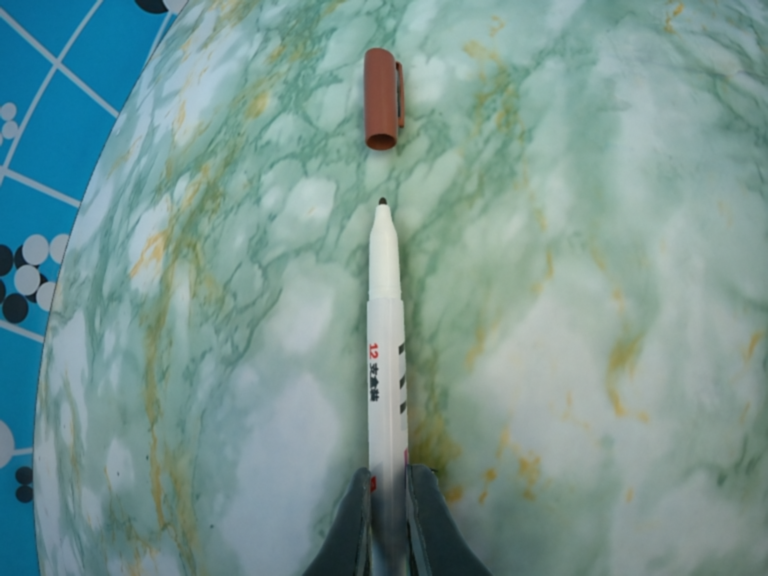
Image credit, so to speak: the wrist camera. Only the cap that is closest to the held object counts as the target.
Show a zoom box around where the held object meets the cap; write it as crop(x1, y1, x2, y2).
crop(310, 70, 510, 270)
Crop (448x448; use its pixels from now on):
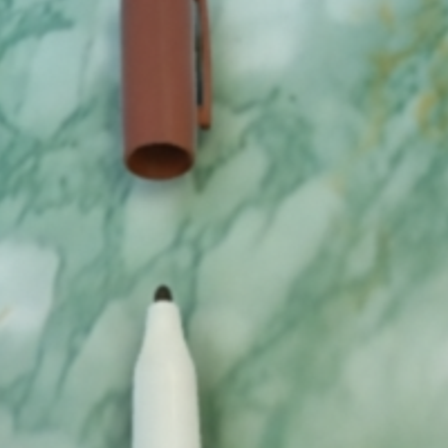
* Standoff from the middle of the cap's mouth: 21 mm
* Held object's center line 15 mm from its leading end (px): (165, 387)
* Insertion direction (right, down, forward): [-0.02, -0.97, 0.23]
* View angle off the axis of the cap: 55°
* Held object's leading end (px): (162, 285)
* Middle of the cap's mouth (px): (159, 161)
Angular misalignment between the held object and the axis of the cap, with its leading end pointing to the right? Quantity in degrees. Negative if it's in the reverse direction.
0
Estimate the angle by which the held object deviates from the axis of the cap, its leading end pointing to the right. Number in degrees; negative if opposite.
0
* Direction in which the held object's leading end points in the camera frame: [-0.02, -0.96, 0.27]
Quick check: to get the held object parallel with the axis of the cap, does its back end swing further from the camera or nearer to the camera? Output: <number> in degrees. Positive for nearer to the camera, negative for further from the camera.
-3
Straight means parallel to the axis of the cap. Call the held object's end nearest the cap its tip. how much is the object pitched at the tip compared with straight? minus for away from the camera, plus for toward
-3°
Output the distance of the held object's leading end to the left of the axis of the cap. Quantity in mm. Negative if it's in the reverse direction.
0
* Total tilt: 3°
